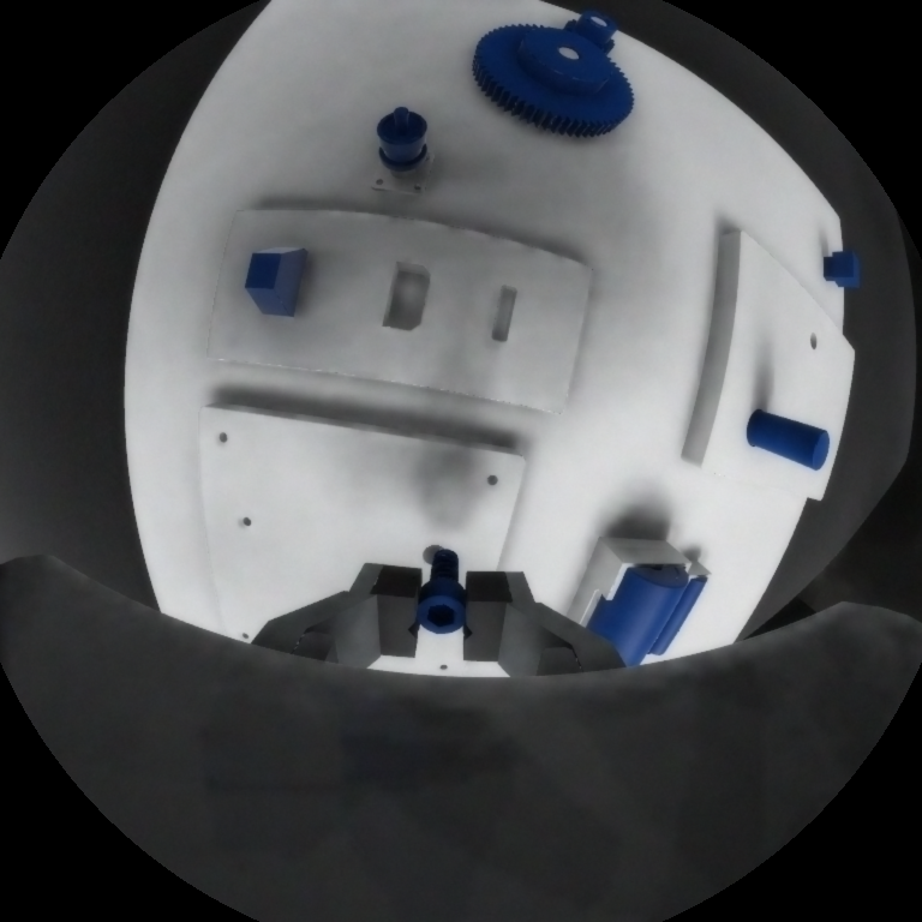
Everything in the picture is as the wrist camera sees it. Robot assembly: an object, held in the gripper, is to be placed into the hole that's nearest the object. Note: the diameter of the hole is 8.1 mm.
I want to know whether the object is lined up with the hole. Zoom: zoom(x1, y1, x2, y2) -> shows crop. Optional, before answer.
zoom(370, 490, 530, 650)
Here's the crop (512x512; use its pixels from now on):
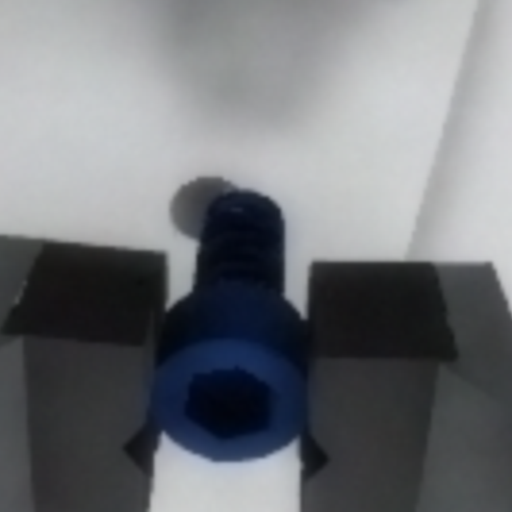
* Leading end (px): (243, 222)
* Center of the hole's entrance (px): (208, 210)
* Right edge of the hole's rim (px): (246, 205)
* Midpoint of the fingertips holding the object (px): (236, 319)
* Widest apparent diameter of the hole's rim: 76 px
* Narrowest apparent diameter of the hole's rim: 63 px
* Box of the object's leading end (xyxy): [202, 186, 285, 257]
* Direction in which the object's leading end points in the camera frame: [0.00, -0.23, 0.97]
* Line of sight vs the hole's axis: 33 degrees
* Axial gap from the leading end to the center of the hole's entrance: 10.1 mm
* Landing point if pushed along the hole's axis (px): (235, 170)
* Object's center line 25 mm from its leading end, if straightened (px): (270, 393)
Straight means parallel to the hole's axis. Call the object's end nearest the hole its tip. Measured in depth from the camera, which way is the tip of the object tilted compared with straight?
Away from the camera
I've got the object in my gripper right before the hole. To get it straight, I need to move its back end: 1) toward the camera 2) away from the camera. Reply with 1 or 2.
2
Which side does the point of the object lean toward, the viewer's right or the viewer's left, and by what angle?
The viewer's right, 6°
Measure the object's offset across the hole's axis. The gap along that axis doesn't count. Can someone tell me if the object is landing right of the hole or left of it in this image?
It's landing right of it.
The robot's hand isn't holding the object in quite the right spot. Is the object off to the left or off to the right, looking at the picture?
It's off to the right.
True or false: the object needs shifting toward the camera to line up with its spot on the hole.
False
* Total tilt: 8 degrees
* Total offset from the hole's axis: 5.7 mm
